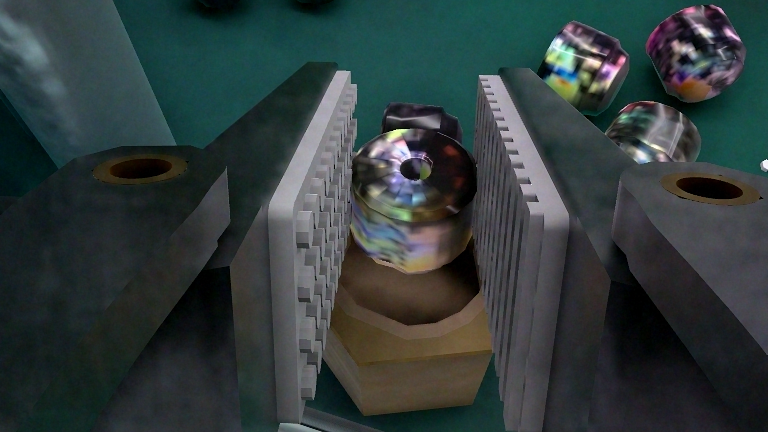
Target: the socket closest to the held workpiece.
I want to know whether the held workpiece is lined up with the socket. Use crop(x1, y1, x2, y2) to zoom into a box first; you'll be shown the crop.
crop(260, 120, 530, 390)
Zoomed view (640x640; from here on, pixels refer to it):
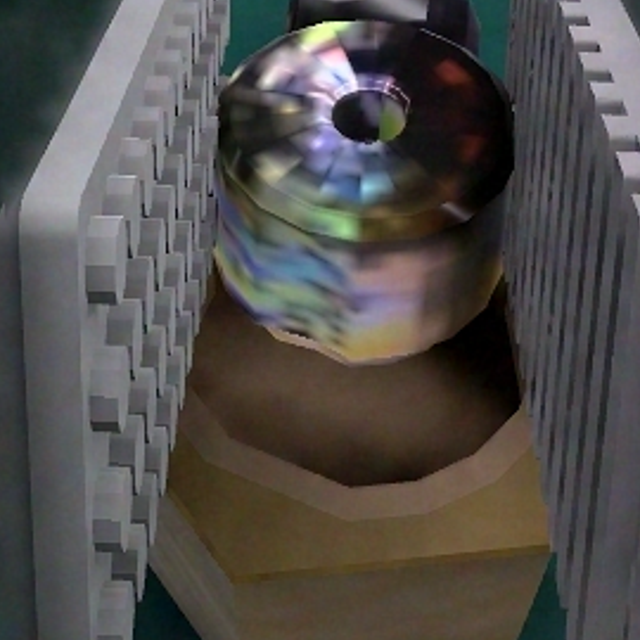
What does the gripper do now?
Tilt the held workpiece's upper end 11° towards the camera, pivoting on its leading end. Then guide it straight in.
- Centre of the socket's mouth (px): (359, 315)
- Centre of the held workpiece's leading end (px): (354, 288)
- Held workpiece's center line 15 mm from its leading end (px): (367, 134)
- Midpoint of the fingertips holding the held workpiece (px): (367, 64)
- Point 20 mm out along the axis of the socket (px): (370, 162)
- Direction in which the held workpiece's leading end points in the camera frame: [-0.02, 0.65, 0.76]
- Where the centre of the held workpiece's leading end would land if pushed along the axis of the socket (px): (353, 305)
